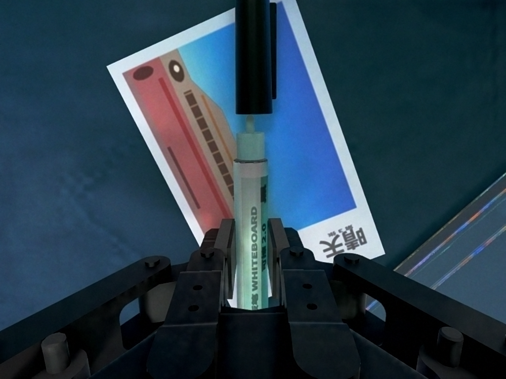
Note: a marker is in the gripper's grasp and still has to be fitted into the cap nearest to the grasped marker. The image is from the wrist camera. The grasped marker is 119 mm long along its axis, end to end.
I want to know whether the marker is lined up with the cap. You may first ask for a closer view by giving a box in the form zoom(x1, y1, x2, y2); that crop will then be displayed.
zoom(160, 80, 290, 210)
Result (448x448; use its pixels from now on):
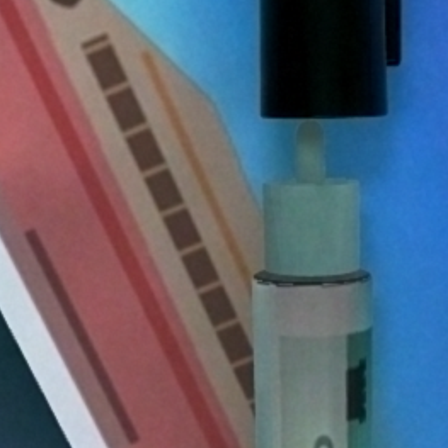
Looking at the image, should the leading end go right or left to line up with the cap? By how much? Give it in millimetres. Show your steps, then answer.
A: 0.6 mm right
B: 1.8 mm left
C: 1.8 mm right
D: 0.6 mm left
Leading end at [310, 119], cap at [324, 116]
Gap along the axis ≈ 0.3 mm
Pushed straight in, it lands at [310, 117]
Its miss has a component of 14.1 px left
Scale that way ≈ 7.86 px/mm
Offset = 14.1 / 7.86 = 1.8 mm
Answer: C
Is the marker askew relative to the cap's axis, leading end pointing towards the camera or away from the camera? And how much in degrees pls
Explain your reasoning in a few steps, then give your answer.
Leading end at [310, 119]
30 mm back along its center line: [313, 348]
If it were straight, that would be at [314, 348]
The difference has a component of 0.5 px towards the camera
At about 1.72 px/mm, that's 0.5 / 1.72 = 0.3 mm
Its back end leans asin(0.3 / 30) = 1° that way, so its leading end points away from the camera
Answer: away, 1°
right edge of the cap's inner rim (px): [379, 115]
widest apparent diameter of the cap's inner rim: 109 px
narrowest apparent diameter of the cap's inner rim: 3 px
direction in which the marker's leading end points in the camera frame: [-0.01, -0.97, -0.25]
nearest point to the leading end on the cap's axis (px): [324, 119]
